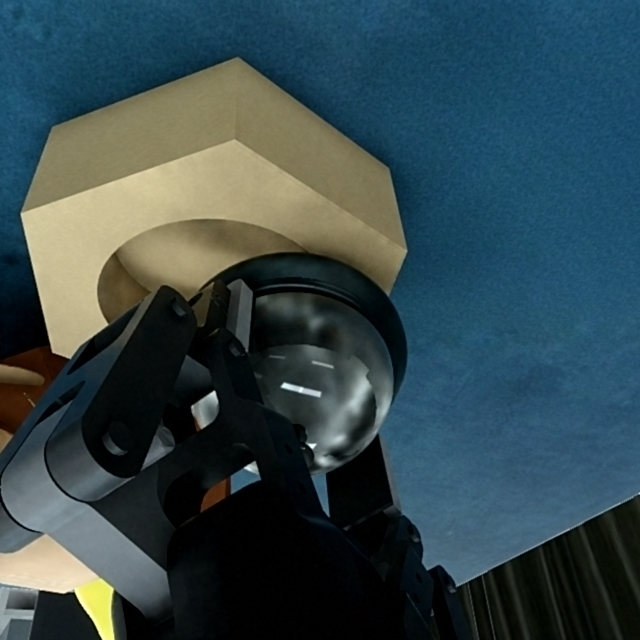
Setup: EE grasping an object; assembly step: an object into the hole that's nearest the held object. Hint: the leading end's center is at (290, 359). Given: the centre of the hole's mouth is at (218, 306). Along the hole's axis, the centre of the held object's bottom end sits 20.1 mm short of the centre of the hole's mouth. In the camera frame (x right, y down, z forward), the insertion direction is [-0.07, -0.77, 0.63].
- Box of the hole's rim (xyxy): [97, 218, 332, 371]
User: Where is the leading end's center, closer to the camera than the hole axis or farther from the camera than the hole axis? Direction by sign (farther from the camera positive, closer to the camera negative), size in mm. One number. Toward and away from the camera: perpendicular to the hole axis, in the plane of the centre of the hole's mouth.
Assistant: 5
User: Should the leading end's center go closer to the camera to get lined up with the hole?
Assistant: Yes
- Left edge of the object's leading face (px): (172, 358)
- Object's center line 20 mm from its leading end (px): (292, 391)
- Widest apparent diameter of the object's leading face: 234 px
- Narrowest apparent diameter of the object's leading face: 198 px
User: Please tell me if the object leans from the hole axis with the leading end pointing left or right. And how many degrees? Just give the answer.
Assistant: 1 deg right
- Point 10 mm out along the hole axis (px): (216, 327)
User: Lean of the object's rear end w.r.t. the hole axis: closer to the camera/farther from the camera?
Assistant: Closer
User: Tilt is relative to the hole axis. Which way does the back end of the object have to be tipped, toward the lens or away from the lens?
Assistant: Away from the lens
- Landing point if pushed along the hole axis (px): (288, 315)
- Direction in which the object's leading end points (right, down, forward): [-0.07, -0.48, 0.88]
